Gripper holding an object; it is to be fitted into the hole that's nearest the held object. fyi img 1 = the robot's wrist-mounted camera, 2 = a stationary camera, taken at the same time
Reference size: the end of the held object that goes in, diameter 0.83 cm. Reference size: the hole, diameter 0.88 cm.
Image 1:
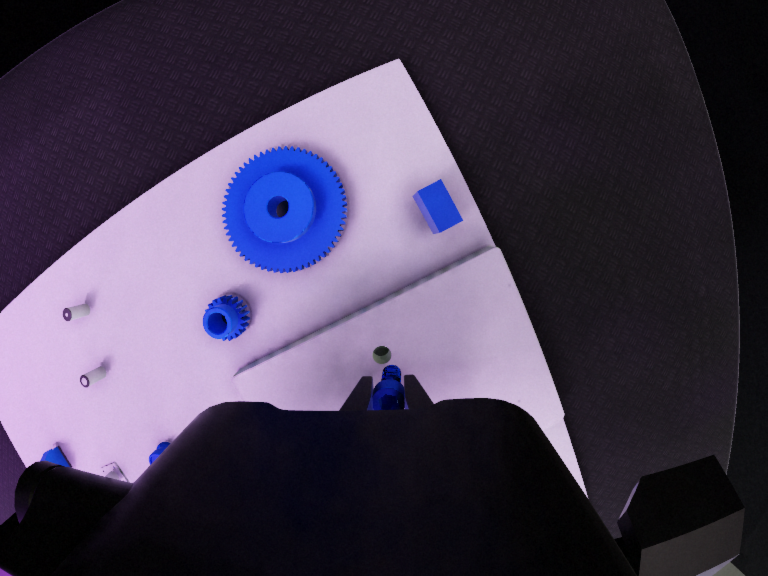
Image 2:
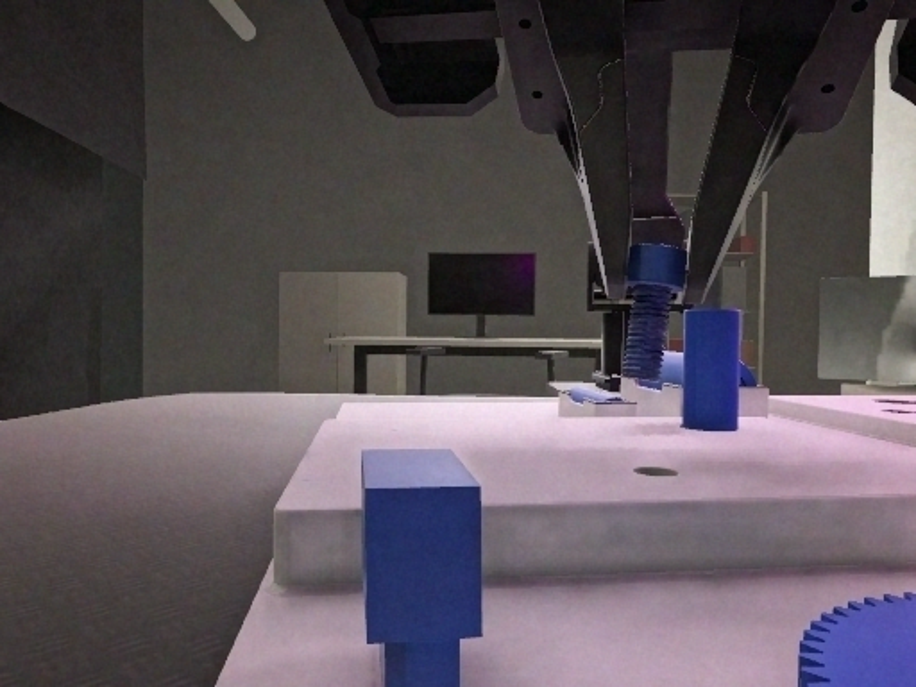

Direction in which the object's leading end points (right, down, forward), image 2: [-0.16, 0.99, -0.04]
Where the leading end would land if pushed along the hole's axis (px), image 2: [639, 467]
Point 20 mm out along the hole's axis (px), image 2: [657, 376]
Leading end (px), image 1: [391, 372]
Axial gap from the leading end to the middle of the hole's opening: 19.0 mm
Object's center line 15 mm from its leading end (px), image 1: [389, 388]

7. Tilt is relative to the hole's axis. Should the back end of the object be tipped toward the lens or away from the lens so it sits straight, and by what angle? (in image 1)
Toward the lens, 5°
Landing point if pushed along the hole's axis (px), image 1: [389, 360]
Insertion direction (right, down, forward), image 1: [-0.05, -0.11, 0.99]

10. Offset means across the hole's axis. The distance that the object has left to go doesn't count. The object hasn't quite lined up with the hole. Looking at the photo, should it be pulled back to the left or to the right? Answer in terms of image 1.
It should be pulled back to the left.

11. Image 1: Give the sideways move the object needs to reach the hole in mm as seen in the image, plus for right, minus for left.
-3.0 mm
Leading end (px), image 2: [640, 379]

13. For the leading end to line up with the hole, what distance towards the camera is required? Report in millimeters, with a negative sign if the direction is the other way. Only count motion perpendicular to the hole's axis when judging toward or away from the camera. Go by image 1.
3.5

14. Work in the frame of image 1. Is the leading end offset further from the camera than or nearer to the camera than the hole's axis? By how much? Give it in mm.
3.5 mm further
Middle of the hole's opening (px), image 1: [381, 355]
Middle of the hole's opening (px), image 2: [655, 471]

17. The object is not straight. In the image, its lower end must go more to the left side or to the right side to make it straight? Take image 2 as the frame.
right
